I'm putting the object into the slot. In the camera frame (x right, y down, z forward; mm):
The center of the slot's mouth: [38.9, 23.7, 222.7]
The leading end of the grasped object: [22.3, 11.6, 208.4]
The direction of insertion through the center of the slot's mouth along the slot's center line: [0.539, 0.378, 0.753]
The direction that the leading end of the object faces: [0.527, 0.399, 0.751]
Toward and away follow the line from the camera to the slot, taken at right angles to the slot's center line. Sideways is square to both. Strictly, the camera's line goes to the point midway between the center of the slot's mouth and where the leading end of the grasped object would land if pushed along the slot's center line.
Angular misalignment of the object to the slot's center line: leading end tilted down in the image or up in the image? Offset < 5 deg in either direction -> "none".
none
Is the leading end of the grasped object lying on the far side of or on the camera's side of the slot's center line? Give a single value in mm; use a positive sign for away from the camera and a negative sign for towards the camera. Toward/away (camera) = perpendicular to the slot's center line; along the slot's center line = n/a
6
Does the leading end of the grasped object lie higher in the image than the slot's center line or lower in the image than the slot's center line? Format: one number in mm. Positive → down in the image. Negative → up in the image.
0
